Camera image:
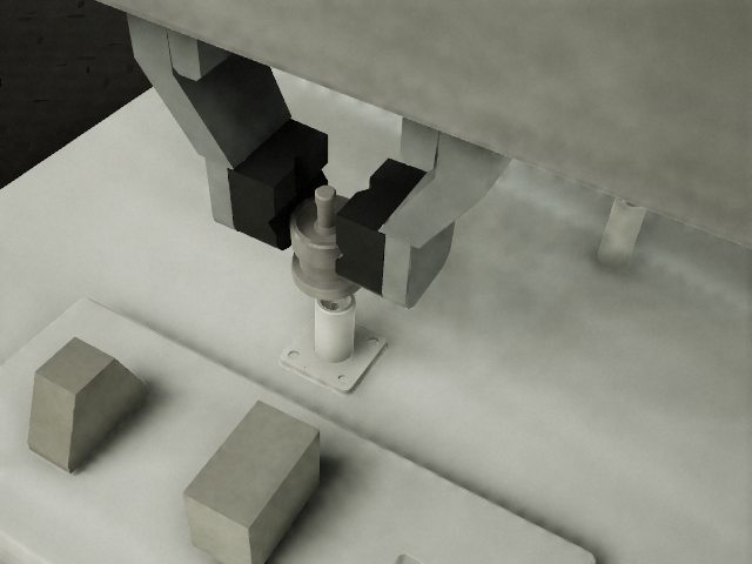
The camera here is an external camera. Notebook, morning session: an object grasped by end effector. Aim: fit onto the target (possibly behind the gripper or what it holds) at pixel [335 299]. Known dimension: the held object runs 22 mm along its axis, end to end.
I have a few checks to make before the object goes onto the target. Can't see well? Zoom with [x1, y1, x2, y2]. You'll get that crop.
[210, 90, 480, 360]
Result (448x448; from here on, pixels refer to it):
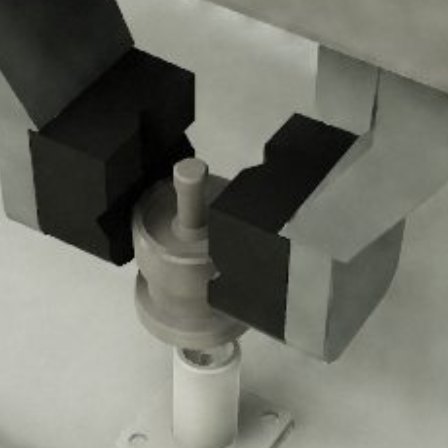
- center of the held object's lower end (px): (198, 302)
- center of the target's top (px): (207, 347)
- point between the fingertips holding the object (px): (200, 263)
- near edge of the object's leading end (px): (197, 352)
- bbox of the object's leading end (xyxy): [135, 254, 262, 352]
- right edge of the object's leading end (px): (262, 301)
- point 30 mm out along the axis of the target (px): (212, 152)
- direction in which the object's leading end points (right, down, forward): [0.00, 0.63, 0.78]
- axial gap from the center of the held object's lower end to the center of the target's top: 9.6 mm
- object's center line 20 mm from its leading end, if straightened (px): (201, 166)
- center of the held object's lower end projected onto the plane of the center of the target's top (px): (197, 359)
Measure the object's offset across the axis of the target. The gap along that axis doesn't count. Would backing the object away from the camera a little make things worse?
No
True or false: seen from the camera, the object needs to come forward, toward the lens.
False
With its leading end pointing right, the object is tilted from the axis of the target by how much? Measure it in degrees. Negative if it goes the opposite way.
3
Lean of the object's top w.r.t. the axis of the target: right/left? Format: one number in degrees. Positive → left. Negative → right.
3
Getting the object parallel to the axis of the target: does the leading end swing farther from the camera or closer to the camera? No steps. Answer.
closer
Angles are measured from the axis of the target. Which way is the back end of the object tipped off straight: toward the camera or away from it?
The back end is tipped toward the camera.
